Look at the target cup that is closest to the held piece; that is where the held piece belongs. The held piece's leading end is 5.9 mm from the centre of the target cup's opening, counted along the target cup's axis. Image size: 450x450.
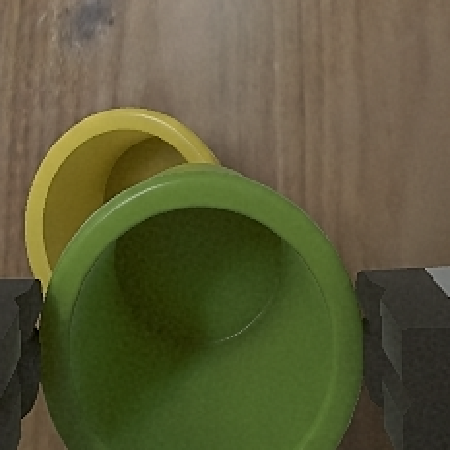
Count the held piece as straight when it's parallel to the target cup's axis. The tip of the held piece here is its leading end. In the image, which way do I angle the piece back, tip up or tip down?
Tip down
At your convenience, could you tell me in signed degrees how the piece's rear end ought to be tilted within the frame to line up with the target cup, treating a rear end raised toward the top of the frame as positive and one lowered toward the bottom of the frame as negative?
+8.7°
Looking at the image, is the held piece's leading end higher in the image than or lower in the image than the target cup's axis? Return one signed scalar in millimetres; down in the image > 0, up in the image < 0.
+4.4
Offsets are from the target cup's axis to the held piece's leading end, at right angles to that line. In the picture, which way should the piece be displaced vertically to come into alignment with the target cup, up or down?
Up
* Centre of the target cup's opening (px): [121, 222]
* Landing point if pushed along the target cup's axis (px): [205, 246]
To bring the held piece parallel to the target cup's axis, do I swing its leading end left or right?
Right
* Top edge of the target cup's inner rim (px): [124, 128]
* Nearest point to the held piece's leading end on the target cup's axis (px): [112, 226]
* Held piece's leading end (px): [199, 252]
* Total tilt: 16.8°
